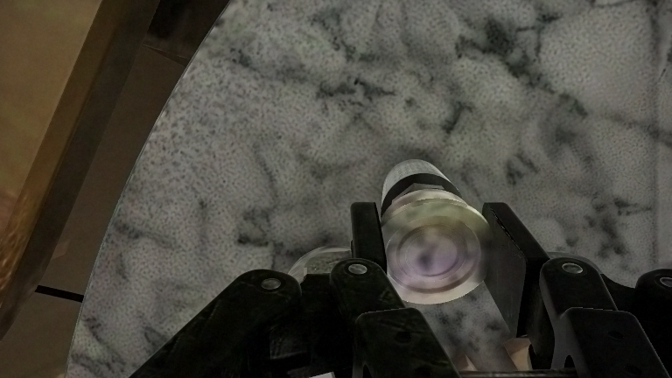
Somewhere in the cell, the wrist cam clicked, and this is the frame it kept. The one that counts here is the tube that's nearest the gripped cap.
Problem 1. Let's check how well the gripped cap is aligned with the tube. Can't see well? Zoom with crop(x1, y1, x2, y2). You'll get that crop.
crop(360, 150, 540, 330)
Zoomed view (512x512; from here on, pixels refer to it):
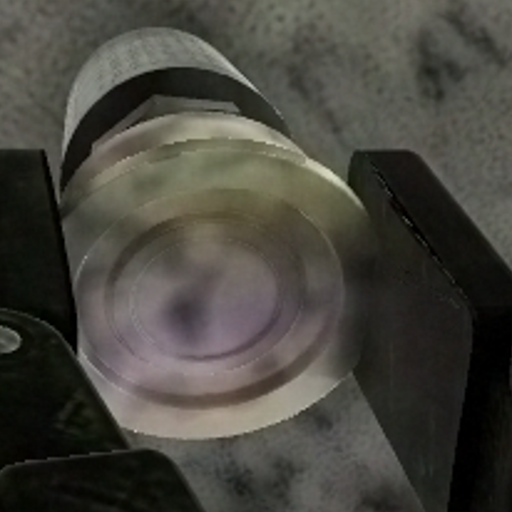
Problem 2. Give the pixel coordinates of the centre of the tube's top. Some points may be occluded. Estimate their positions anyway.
(187, 205)
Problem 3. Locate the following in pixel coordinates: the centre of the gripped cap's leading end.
(190, 228)
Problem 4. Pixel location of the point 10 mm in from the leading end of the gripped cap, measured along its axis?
(203, 285)
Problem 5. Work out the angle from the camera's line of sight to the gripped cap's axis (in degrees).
35
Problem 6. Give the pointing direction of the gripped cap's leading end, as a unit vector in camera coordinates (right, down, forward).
[0.01, -0.51, 0.86]
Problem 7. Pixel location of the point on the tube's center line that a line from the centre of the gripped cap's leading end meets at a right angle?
(194, 224)
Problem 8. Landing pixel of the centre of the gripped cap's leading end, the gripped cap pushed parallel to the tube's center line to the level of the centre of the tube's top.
(183, 209)
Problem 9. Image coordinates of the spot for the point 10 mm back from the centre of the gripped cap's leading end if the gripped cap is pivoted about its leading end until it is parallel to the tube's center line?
(196, 247)
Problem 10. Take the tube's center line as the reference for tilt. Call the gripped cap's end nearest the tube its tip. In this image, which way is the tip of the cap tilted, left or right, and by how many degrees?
Left, 4 degrees
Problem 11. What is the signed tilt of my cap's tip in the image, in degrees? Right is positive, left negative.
-4°
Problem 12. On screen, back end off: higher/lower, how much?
Lower, 24°
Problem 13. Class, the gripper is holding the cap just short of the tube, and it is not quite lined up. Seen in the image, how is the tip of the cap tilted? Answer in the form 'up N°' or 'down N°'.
up 24°
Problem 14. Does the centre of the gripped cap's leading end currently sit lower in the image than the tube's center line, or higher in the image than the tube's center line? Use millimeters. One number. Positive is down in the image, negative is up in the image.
0.5
